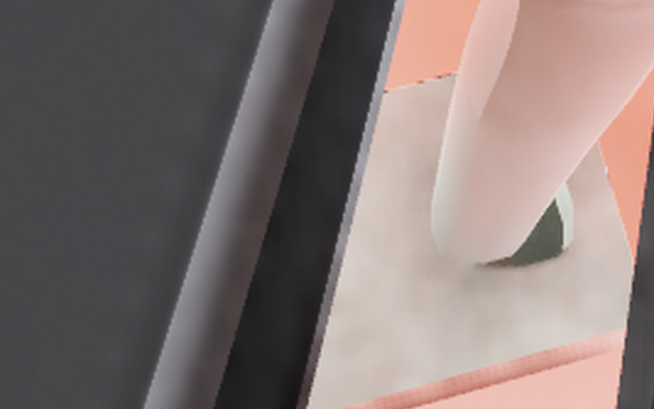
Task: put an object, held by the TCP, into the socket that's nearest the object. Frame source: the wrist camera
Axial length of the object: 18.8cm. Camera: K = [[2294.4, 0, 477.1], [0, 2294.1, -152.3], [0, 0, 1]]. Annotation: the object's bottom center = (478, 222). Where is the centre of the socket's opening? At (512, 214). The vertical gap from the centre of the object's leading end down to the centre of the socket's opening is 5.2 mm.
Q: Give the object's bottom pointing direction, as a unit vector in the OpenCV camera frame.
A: [-0.07, 0.36, 0.93]
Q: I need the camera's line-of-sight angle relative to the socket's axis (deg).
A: 9
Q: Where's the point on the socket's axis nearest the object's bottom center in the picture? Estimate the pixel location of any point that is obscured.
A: (516, 205)
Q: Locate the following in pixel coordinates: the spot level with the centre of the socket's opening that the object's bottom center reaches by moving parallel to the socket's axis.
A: (475, 230)
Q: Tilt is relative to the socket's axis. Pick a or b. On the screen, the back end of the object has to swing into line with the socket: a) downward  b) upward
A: a
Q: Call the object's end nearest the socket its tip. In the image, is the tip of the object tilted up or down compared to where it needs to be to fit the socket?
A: down
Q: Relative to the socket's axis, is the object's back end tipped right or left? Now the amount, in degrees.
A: 1° right
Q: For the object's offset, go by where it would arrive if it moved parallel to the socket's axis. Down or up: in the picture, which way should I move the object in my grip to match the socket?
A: up
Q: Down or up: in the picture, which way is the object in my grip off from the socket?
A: down
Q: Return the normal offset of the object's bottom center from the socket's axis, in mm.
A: 3.5
